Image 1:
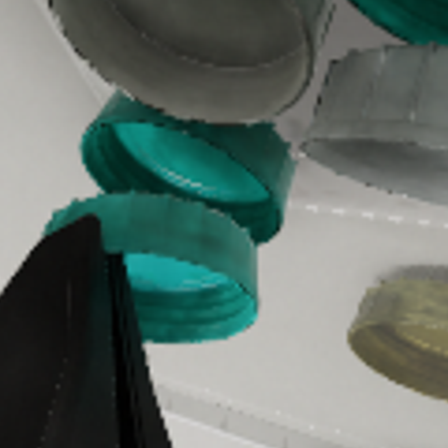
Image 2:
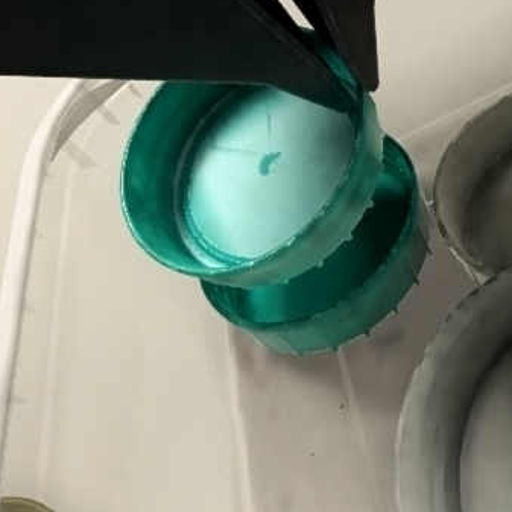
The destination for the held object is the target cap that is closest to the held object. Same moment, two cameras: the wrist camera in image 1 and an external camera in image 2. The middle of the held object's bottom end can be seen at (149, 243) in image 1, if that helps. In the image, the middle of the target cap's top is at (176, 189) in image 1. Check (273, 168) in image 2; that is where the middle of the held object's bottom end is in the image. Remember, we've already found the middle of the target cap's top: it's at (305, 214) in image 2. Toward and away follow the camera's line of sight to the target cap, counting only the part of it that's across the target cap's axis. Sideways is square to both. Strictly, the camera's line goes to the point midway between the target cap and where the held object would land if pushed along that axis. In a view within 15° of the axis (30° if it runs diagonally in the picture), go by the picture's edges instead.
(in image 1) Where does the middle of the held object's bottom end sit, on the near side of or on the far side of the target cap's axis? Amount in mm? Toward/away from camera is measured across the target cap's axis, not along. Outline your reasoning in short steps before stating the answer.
Image 1: leading end at (149, 243), target cap at (176, 189)
Image 2: leading end at (273, 168), target cap at (305, 214)
Let g be the gap along the axis, d the offset away from image 1's camera, and s the offset to the right in image 1
s ≈ -0.1 mm
In image 1 it looks 11.2 mm out along the axis: 0.88 g + 0.47 d = 11.2
In image 2 it looks 0.0 mm across the axis (right is positive): -0.66 d - 0.75 s = 0.0
Solving: g = 12.7 mm, d = 0.1 mm
So: 0.1 mm to the far side

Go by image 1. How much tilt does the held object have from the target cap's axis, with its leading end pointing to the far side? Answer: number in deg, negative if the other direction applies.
5

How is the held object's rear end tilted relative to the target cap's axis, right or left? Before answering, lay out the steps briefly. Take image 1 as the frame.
Leading end at (149, 243)
10 mm back along its center line: (143, 292)
If it were straight, that would be at (127, 289)
The difference has a component of 15.8 px right
At about 5.59 px/mm, that's 15.8 / 5.59 = 2.8 mm
Its rear end leans asin(2.8 / 10) = 16° that way, so its leading end points left
So: right
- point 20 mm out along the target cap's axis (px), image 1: (133, 277)
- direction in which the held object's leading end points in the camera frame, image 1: [0.16, -0.87, 0.47]
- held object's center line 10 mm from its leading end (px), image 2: (244, 143)
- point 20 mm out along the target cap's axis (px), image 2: (253, 138)
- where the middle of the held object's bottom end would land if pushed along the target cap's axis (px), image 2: (304, 213)
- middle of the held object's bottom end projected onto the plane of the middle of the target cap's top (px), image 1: (175, 189)

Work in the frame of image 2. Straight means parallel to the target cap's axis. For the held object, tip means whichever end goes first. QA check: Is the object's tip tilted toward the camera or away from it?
The tip is tilted 15° away from the camera.

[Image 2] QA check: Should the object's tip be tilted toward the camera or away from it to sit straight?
The tip should be tilted 15° toward the camera.
